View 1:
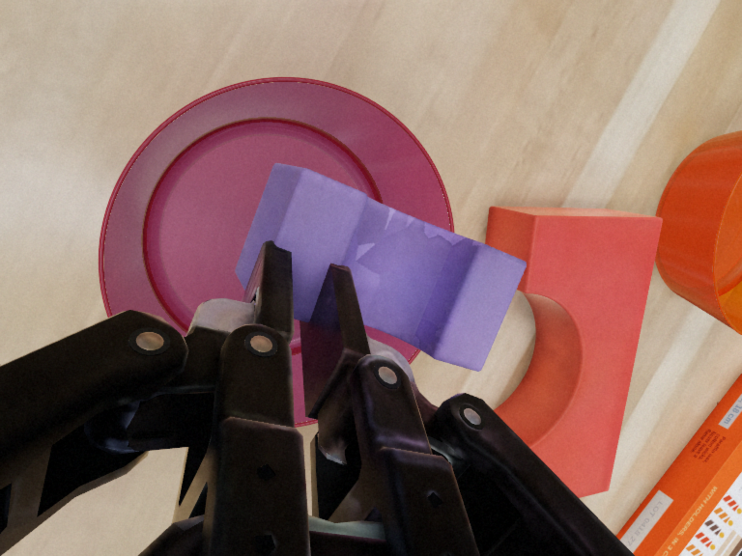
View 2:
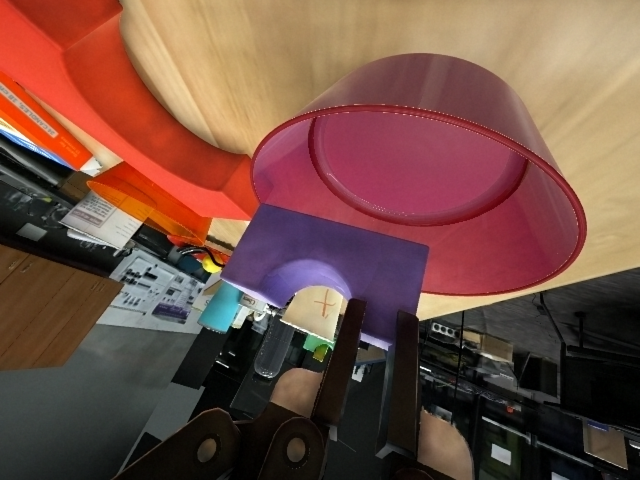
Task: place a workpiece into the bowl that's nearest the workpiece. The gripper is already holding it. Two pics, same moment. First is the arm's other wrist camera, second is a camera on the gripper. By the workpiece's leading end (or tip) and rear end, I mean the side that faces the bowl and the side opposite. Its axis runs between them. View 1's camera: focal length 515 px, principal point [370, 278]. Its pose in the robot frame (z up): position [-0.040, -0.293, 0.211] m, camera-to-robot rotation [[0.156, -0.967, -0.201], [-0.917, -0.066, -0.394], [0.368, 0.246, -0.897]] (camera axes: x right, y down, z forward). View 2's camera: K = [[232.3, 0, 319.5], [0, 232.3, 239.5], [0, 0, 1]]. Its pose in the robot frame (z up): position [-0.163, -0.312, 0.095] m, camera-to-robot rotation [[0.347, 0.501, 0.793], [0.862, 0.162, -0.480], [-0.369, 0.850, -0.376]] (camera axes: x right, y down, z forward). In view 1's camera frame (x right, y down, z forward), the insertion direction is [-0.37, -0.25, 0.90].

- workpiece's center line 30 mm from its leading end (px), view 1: [391, 275]
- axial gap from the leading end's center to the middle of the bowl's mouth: 0.8 mm
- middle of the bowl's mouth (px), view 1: [299, 267]
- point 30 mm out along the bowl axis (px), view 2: [355, 305]
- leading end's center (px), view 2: [339, 240]
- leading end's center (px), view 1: [357, 255]
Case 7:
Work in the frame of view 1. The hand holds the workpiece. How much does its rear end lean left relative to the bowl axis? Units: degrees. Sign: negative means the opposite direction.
1
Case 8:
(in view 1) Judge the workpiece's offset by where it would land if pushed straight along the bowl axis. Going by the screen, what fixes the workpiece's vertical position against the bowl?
Bring it lower
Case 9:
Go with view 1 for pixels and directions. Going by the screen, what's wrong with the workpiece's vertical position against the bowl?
It's high
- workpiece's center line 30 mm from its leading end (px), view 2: [317, 298]
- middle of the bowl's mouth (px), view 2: [377, 239]
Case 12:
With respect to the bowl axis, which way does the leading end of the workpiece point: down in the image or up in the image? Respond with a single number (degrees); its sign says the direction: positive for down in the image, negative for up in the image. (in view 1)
0
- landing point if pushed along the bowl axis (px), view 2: [340, 238]
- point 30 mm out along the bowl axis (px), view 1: [325, 291]
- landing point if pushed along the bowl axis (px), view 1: [356, 254]
